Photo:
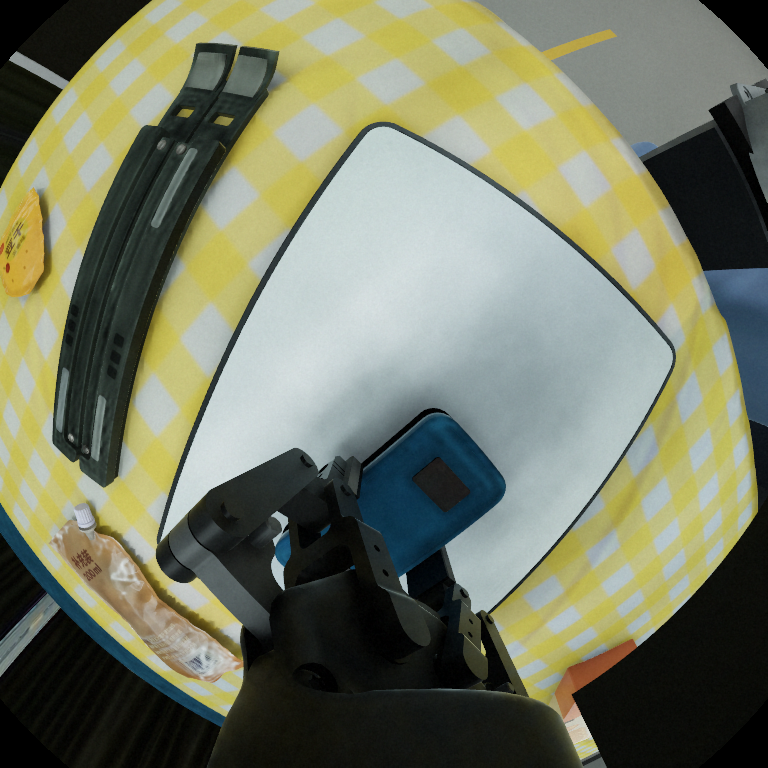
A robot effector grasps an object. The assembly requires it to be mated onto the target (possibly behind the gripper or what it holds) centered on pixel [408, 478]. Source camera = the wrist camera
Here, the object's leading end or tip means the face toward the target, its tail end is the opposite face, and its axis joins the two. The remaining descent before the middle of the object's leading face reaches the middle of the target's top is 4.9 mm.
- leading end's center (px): [385, 507]
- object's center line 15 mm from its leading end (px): [386, 521]
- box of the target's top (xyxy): [152, 112, 681, 670]
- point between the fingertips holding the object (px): [385, 515]
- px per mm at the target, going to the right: 1.9
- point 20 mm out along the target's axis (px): [411, 497]
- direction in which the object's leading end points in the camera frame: [-0.02, -0.13, 0.99]
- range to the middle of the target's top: 18.0 cm
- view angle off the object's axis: 28°
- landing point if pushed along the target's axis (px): [385, 502]

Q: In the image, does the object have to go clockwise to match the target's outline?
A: No.

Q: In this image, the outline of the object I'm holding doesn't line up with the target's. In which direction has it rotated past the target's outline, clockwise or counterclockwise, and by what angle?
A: Clockwise, 17°.

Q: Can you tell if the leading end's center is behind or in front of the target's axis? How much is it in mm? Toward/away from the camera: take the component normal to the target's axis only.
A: 14 mm behind

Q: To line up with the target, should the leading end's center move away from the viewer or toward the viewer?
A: toward

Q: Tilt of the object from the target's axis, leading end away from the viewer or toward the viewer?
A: away

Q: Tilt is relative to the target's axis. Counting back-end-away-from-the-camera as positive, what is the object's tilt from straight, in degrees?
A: -4 degrees

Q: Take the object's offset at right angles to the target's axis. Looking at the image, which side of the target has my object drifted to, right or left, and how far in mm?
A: Left, 13 mm

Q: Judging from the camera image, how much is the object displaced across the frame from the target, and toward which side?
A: 13 mm toward the left
